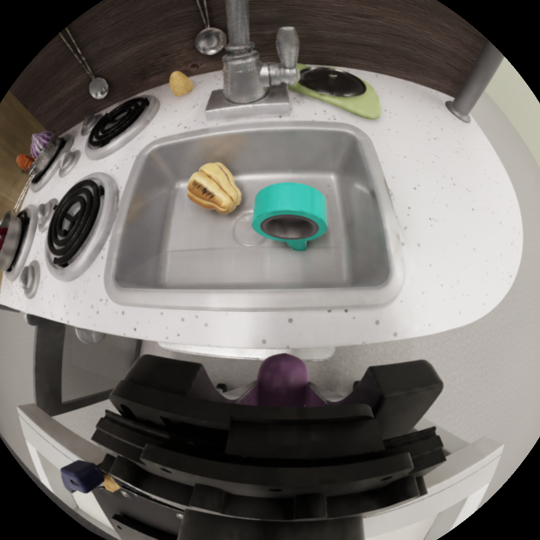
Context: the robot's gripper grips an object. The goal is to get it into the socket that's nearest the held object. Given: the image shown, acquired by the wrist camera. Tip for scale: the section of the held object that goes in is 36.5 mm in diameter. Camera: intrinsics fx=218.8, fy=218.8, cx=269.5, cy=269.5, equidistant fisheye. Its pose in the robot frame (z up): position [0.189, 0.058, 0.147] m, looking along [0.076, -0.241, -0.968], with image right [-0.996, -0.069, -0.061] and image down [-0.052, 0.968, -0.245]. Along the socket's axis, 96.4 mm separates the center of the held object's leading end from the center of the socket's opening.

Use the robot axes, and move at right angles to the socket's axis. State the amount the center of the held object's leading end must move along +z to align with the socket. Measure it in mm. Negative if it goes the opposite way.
-2
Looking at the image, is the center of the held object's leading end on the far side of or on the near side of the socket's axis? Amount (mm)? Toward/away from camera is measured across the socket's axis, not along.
2 mm to the near side
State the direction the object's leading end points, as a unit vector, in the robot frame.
[-0.01, -1.00, -0.03]
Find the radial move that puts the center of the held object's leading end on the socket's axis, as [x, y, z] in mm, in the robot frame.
[1.8, 0.0, -2.1]
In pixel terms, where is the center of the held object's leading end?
[285, 353]
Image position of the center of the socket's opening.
[289, 228]
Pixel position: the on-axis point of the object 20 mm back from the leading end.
[282, 379]
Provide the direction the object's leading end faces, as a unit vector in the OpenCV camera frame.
[0.08, -0.96, 0.27]
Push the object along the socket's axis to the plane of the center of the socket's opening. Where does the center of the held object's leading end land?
[291, 227]
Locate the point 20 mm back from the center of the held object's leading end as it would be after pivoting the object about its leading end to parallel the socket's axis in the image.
[283, 379]
